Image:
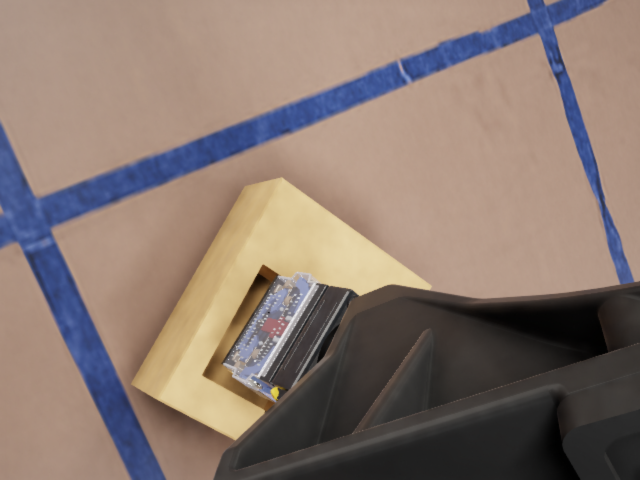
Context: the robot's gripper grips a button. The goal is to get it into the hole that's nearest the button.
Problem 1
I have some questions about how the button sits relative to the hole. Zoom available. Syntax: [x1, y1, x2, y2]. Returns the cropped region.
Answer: [110, 180, 410, 480]
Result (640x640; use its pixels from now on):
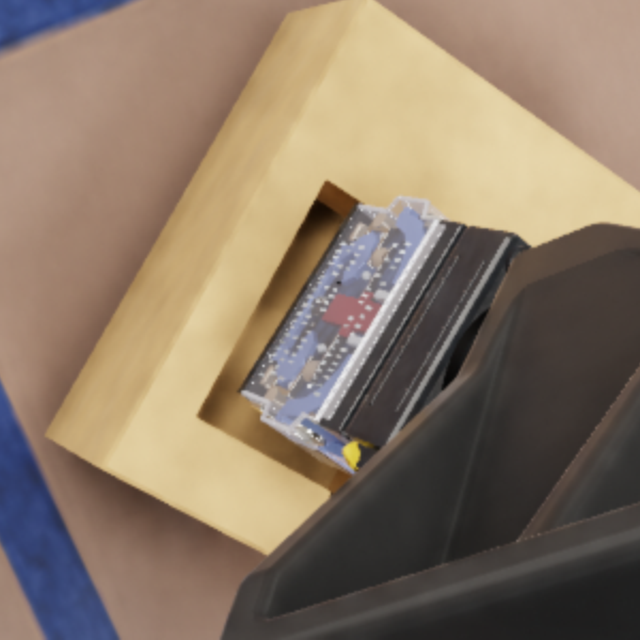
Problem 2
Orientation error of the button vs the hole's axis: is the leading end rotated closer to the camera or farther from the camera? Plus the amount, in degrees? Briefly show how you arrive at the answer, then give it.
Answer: If it were straight, the button would be seen about 26° from end-on
It's seen about 33° from end-on
Its tail end leans 33 - 26 = 7° farther from the camera, so its leading end points closer to the camera
Final answer: 7° closer
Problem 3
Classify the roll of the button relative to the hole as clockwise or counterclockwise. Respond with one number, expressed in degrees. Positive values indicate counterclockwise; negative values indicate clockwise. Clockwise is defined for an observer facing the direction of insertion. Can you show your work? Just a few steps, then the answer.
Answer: Across its leading end, its midline runs from (303, 449) to (424, 248)
Matched to the hole, that would run from (308, 453) to (418, 244)
So it's rolled about 4° clockwise
Final answer: -4
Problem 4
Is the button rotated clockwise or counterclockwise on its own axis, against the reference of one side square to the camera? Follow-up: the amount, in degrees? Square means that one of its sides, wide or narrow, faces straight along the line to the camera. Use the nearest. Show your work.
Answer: Across its leading end, its midline runs from (303, 449) to (424, 248)
Square to the camera, that would run from (330, 461) to (399, 234)
So it's rolled about 17° clockwise
Final answer: 17° clockwise
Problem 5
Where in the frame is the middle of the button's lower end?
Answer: (364, 346)
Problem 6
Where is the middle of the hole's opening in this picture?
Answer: (347, 346)
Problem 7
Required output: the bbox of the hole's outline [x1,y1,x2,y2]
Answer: [195, 179, 484, 512]
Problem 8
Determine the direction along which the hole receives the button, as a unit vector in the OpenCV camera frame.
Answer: [-0.48, 0.03, 0.88]
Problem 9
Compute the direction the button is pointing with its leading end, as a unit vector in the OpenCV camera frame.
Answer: [-0.56, -0.04, 0.82]
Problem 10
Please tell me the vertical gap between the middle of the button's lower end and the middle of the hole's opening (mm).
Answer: 5.5
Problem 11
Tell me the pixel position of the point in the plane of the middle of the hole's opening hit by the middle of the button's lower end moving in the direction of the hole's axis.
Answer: (348, 343)
